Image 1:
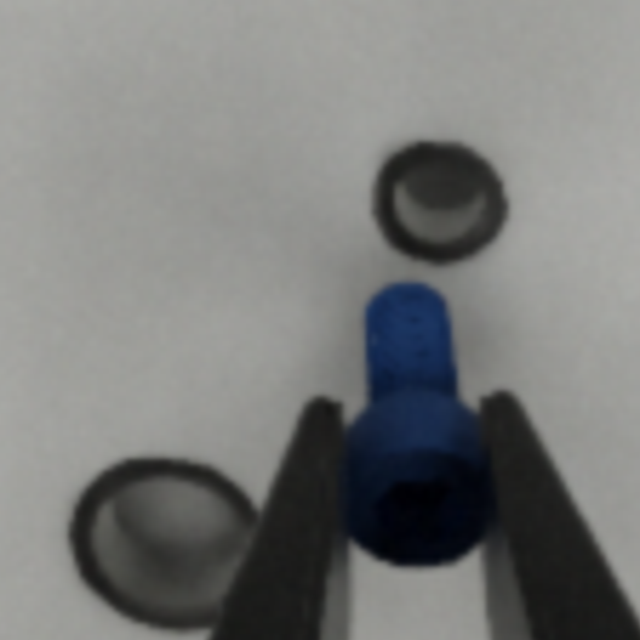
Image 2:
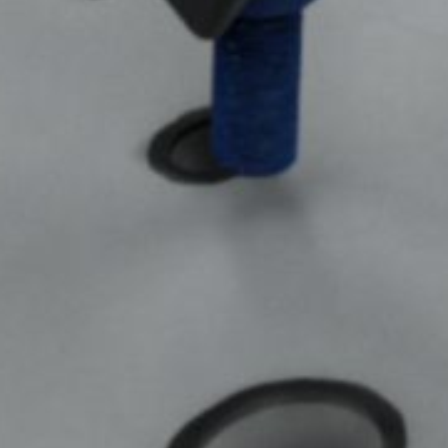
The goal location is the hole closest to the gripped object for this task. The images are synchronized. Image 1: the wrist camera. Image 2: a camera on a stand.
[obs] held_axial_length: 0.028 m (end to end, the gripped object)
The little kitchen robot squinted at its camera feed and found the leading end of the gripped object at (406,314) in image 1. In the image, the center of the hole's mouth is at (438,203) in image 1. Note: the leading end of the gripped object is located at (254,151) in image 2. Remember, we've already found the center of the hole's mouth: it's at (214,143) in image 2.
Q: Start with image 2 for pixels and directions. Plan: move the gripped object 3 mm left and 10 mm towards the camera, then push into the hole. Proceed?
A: No. That move goes the wrong way. Swing the gripped object's rear end 9.2 degrees left and 4.4 degrees away from the camera, pivoting on its leading end. Move the gripped object 3 mm left and 10 mm away from the camera. Then guide it straight in.
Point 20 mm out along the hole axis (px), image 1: (426,283)
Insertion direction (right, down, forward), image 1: [0.07, -0.38, 0.92]
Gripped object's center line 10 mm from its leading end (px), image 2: (252,67)
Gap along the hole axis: 5 mm
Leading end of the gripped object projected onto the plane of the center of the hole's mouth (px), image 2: (263,192)
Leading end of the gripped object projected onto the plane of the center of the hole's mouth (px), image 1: (410,295)
